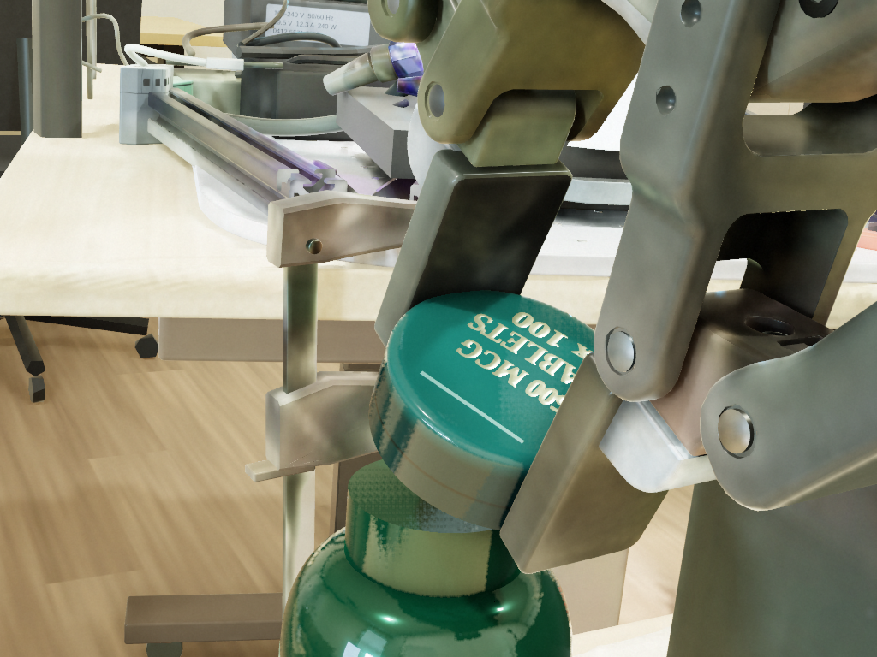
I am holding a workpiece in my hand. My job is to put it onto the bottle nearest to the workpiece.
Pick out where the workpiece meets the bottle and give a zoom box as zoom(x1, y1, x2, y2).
zoom(270, 207, 720, 657)
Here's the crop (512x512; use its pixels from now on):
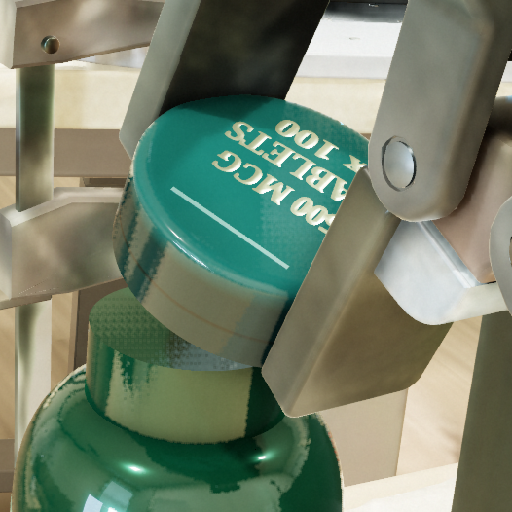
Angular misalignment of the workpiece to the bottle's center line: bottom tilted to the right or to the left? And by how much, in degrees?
11 degrees left
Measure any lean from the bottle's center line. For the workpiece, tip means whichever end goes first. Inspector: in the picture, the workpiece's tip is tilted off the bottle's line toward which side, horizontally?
Left
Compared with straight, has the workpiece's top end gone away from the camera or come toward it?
Toward
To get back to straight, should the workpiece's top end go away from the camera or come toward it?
Away
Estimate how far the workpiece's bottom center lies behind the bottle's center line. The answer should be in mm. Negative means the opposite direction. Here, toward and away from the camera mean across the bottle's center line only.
-8.2
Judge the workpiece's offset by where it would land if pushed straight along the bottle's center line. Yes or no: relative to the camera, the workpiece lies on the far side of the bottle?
No
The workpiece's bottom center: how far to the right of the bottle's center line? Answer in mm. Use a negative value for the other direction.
7.7
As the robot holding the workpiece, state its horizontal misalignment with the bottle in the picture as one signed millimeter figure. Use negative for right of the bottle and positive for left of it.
-7.7 mm
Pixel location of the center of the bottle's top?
(193,322)
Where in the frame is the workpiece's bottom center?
(253,259)
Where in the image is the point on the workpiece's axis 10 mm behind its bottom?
(273,207)
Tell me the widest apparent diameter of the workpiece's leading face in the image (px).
292
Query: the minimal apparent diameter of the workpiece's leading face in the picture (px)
194
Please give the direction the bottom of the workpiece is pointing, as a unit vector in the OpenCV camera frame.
[-0.24, 0.75, 0.61]
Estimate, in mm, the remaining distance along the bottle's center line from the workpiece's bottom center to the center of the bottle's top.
14.1 mm
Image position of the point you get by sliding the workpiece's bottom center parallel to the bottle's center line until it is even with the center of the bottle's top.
(244,352)
